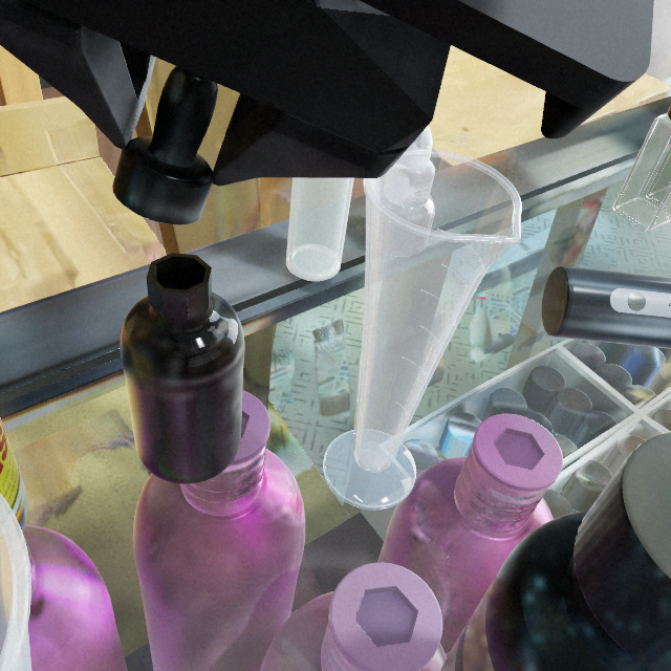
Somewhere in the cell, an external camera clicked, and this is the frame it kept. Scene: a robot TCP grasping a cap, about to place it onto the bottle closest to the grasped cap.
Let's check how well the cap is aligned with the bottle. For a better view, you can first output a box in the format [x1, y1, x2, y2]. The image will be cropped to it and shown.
[0, 0, 390, 390]
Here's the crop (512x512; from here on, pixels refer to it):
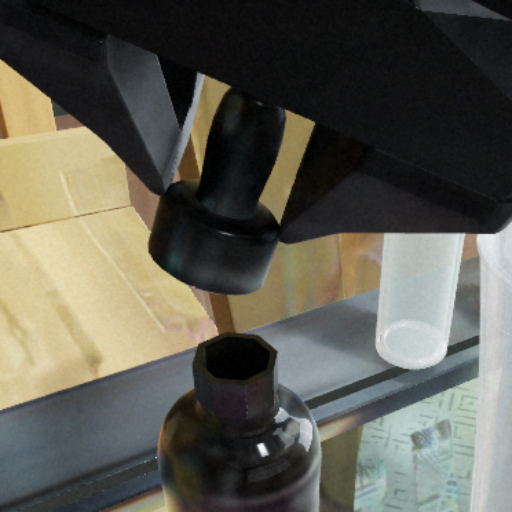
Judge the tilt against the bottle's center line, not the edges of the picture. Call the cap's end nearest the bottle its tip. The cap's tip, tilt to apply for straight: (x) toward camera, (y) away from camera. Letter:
y
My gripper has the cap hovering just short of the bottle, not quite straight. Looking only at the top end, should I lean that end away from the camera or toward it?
Toward the camera.
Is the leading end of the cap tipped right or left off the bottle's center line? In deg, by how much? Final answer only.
left, 19°
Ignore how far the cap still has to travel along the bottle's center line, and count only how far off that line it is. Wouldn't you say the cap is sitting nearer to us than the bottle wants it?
No
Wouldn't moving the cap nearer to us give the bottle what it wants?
Yes
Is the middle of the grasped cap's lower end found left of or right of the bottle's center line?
left
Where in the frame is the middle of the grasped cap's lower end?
[206, 266]
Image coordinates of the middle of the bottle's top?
[235, 357]
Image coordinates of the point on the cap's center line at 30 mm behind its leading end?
[252, 115]
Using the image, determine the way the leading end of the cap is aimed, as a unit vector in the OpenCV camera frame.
[-0.40, 0.75, 0.53]
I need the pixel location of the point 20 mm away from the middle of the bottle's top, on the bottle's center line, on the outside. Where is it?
[230, 274]
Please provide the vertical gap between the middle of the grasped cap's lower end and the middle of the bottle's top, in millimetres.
19.9 mm
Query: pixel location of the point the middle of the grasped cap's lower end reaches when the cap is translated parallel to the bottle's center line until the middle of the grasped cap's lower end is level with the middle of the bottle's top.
[212, 348]
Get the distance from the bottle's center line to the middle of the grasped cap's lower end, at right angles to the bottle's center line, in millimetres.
5.4 mm
